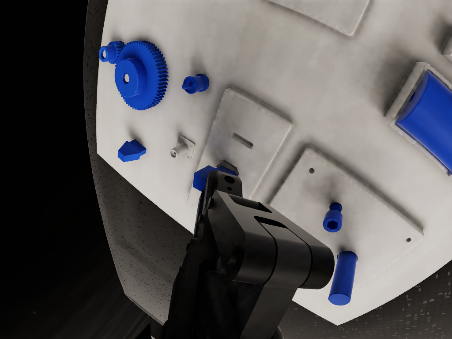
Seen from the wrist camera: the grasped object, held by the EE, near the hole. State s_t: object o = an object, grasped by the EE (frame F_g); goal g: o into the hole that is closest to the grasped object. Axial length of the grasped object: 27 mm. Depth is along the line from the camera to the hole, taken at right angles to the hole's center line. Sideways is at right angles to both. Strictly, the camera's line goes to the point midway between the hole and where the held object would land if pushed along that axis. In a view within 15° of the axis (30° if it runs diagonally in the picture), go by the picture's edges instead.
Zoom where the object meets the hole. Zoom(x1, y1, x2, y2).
zoom(180, 130, 280, 230)
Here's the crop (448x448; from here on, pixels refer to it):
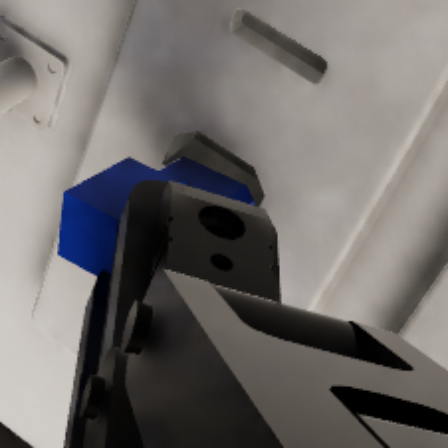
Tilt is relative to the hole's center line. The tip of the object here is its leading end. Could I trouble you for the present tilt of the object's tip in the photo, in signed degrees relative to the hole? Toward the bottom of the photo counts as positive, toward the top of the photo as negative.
+7°
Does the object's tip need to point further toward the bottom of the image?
No
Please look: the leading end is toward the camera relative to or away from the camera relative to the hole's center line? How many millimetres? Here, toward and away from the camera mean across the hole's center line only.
away, 2 mm
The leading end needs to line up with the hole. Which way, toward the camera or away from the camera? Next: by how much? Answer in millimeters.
toward, 2 mm
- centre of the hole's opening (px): (215, 172)
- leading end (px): (211, 190)
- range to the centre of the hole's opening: 17.4 cm
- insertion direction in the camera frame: [0.49, -0.43, 0.76]
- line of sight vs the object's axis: 40°
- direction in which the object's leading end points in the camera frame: [0.55, -0.34, 0.77]
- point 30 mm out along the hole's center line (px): (117, 260)
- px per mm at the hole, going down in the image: 6.0
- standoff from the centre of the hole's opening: 1 mm
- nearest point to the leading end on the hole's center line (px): (211, 176)
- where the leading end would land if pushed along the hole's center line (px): (215, 186)
